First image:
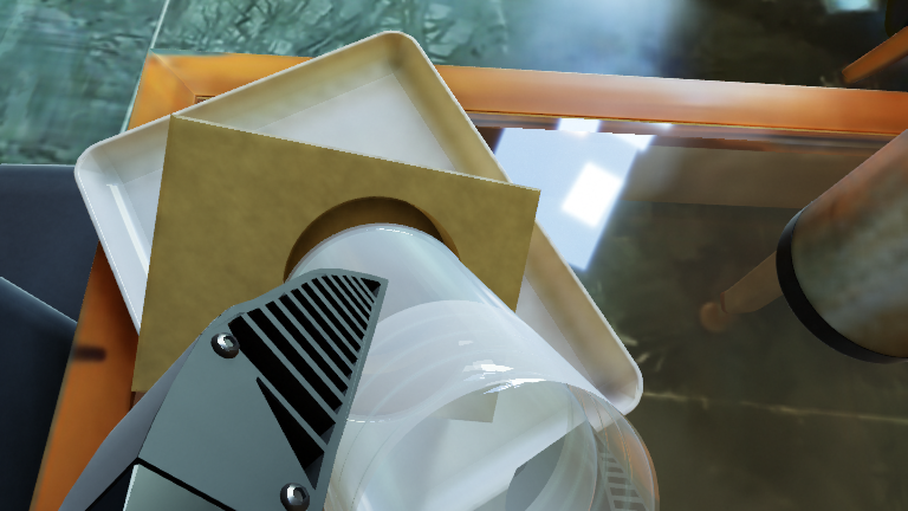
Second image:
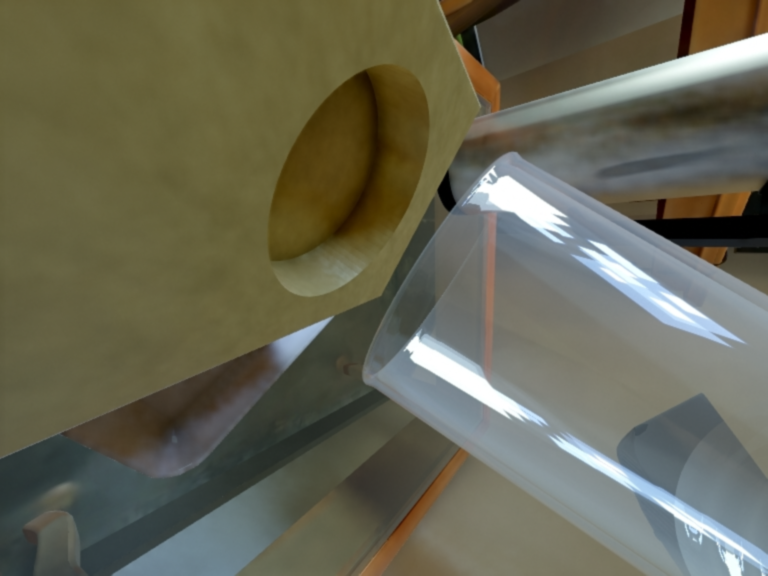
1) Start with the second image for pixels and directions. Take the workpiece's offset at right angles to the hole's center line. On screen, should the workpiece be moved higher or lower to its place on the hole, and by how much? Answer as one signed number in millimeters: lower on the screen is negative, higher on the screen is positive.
+6.6 mm
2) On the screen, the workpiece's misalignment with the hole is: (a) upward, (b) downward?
(b) downward
